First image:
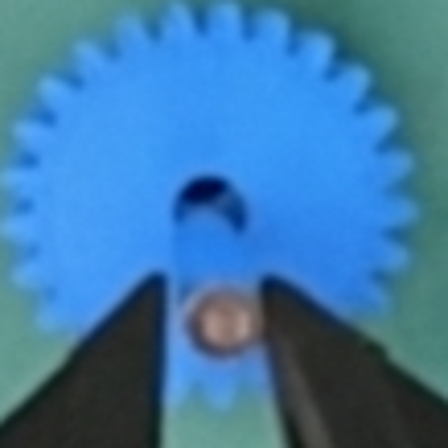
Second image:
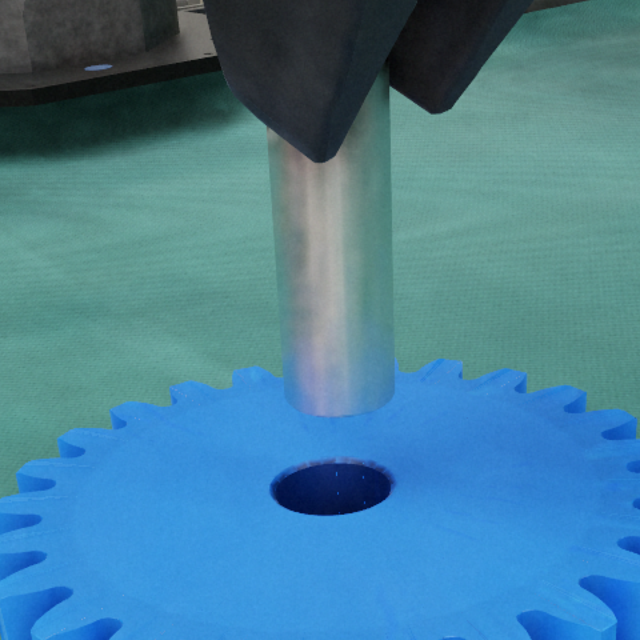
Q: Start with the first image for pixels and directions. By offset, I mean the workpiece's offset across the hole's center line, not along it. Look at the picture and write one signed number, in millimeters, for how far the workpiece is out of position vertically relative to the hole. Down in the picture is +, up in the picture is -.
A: +3.5 mm
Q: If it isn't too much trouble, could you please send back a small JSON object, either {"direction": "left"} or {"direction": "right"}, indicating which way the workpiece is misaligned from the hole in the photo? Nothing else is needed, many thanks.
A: {"direction": "left"}
